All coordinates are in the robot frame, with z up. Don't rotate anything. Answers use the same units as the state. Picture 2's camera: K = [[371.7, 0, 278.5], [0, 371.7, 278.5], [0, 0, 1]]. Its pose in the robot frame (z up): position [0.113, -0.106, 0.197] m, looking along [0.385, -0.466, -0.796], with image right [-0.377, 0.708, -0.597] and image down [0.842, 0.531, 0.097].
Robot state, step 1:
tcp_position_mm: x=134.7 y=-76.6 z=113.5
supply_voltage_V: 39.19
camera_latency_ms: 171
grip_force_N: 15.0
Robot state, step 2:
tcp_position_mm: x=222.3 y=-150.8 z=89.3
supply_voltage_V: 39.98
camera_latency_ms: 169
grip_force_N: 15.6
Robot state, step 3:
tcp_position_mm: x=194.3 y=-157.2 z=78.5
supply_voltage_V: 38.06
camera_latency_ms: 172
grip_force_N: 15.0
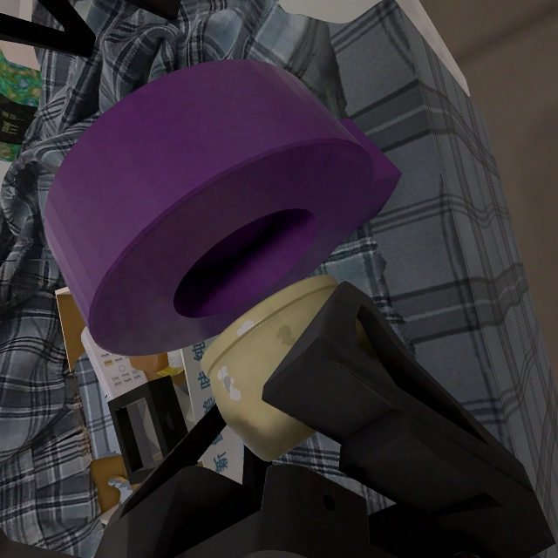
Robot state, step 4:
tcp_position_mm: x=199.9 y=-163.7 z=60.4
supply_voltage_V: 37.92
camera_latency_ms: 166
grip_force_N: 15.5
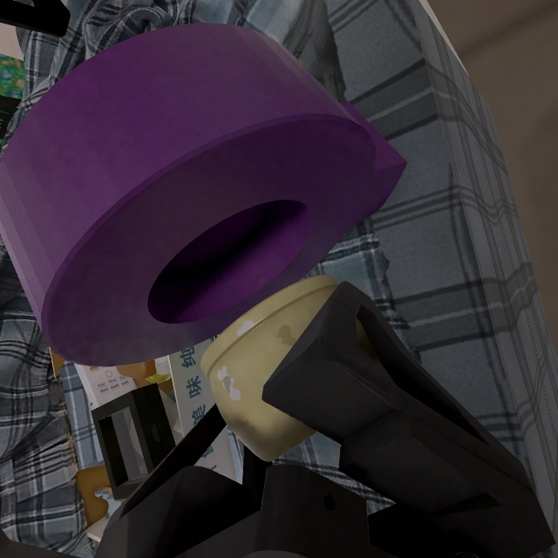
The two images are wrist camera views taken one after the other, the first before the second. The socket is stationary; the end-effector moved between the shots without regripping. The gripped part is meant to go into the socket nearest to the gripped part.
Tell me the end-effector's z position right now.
60.4
